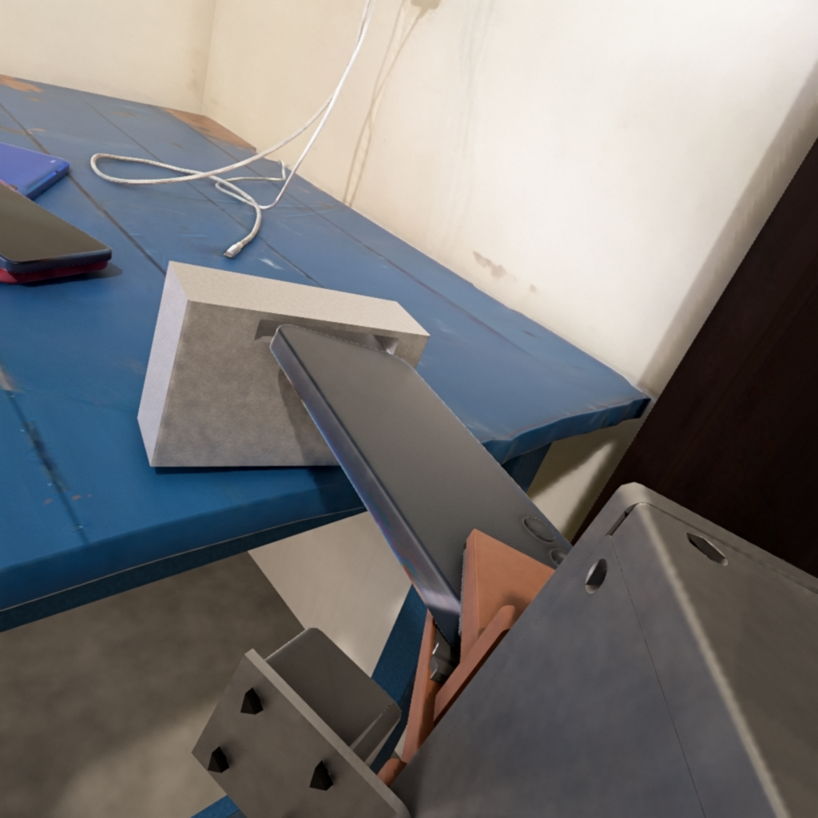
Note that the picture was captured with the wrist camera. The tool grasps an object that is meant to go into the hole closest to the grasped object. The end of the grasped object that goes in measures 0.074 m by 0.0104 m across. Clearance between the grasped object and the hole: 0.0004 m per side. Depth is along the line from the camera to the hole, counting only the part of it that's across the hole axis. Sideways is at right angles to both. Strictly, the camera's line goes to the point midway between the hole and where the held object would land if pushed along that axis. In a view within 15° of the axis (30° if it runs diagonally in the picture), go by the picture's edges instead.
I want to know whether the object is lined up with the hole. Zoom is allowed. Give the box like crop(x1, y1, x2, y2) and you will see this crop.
crop(200, 270, 520, 590)
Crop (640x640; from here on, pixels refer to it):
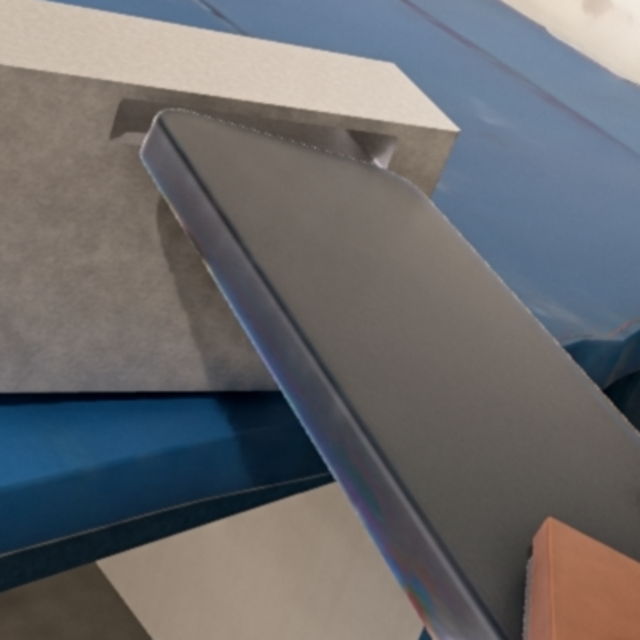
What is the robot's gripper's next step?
Roll the object 8° counterclockwise, as seen from its rear end. Then guide it straight in.
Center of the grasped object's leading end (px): [276, 156]
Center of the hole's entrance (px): [263, 138]
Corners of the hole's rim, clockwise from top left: [120, 97], [399, 136], [384, 173], [108, 141]
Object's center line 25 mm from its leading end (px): [319, 211]
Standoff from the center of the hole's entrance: 9.0 mm
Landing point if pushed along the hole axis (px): [262, 137]
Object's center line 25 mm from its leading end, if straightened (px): [319, 212]
